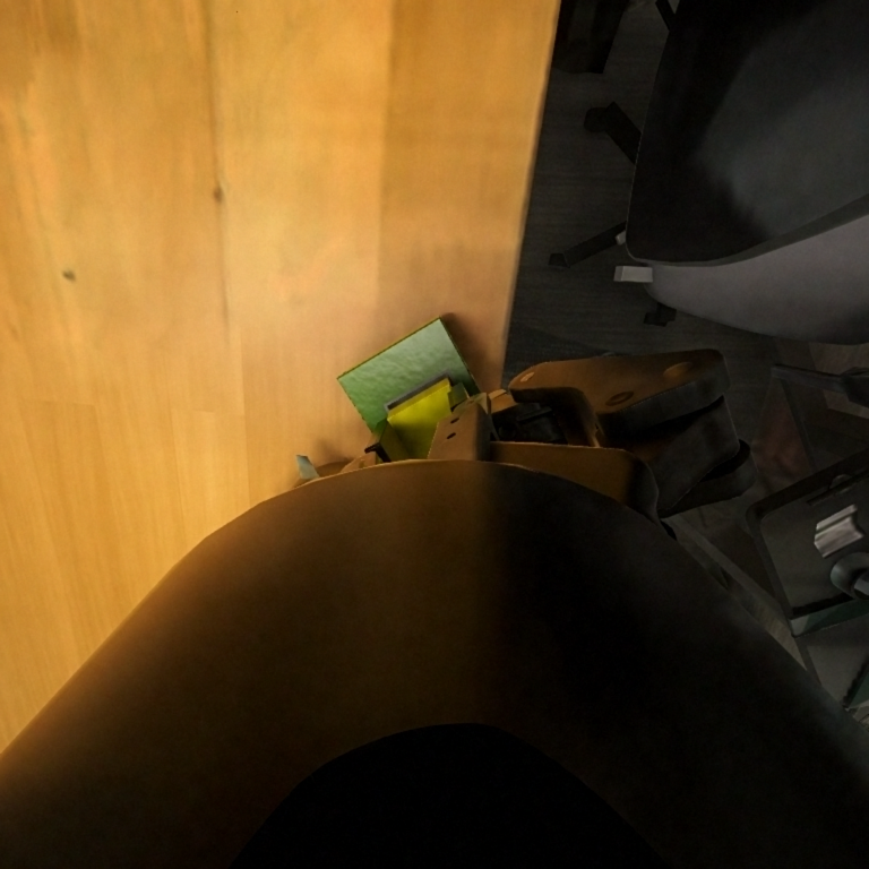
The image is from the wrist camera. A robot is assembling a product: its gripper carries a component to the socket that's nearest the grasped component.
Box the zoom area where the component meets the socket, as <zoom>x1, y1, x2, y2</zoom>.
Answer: <zoom>340, 320, 510, 490</zoom>
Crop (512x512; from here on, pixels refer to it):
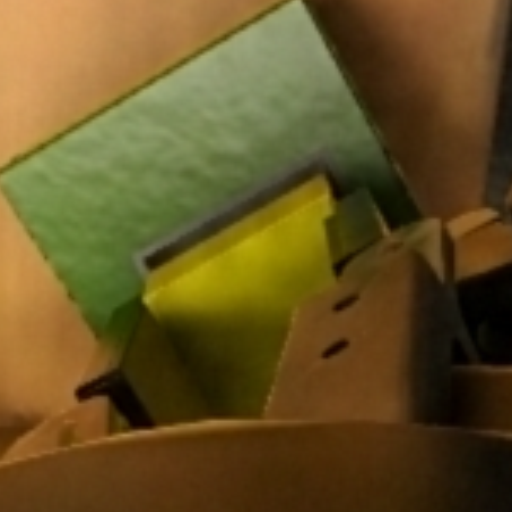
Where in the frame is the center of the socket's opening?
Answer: [273, 293]
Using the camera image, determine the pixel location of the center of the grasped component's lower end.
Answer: [274, 300]
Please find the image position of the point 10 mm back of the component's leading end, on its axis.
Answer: [275, 321]
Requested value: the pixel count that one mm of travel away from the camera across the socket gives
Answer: 6.2
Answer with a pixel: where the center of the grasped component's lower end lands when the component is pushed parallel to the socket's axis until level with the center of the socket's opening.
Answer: [274, 289]
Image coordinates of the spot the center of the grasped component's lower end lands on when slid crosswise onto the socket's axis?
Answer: [273, 303]
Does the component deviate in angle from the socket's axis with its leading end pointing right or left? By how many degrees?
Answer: left, 2 degrees
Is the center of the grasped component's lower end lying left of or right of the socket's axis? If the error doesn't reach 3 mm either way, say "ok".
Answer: ok
